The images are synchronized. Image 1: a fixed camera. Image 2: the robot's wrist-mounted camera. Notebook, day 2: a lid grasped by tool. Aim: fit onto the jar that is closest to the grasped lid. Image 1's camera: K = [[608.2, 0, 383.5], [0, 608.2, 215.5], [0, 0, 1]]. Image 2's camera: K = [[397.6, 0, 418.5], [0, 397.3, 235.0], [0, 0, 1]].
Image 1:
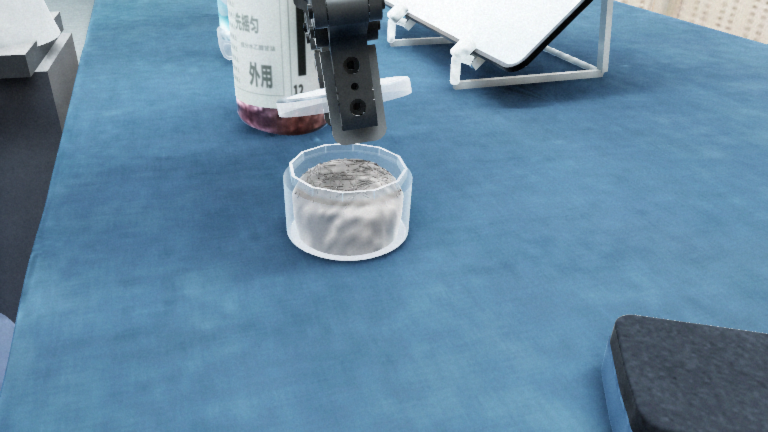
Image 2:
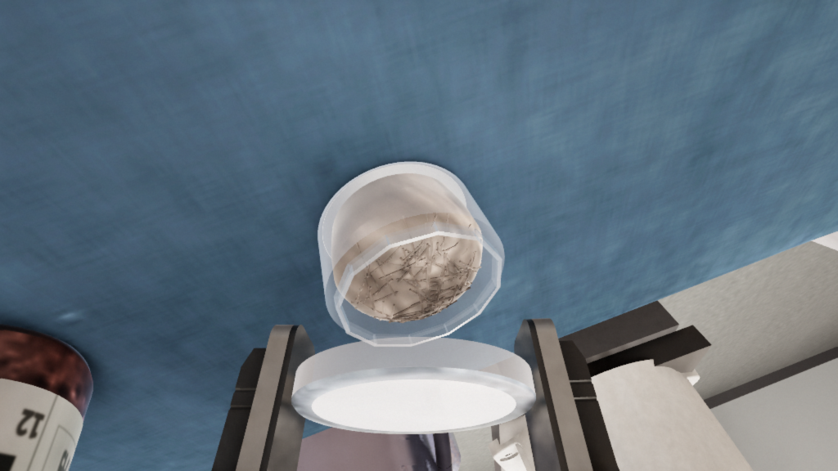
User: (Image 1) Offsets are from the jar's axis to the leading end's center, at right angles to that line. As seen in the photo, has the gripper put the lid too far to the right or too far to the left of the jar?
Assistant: It has put it too far to the left.
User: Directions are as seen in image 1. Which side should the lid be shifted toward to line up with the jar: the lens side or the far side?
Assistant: the lens side
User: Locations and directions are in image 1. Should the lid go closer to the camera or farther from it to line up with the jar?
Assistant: Closer
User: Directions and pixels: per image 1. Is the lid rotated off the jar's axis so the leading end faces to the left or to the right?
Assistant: right
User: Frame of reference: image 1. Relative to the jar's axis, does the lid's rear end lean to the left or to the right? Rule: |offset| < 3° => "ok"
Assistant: left
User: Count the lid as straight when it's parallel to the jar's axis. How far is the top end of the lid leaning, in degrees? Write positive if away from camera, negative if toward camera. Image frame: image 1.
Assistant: +15°
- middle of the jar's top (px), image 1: [348, 165]
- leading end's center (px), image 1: [345, 103]
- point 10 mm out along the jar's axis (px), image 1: [348, 145]
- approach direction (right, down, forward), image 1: [-0.03, 0.87, 0.49]
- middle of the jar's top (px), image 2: [423, 296]
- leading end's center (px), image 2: [414, 382]
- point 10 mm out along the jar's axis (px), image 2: [432, 322]
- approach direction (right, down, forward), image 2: [-0.28, -0.66, 0.70]
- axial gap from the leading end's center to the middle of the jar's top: 26.6 mm
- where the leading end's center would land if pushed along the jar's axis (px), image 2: [391, 305]
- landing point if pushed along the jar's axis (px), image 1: [345, 156]
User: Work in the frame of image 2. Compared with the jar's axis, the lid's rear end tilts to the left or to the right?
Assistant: left
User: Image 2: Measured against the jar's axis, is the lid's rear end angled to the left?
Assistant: yes
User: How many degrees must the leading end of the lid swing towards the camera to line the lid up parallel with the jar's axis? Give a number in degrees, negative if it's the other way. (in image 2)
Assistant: -8
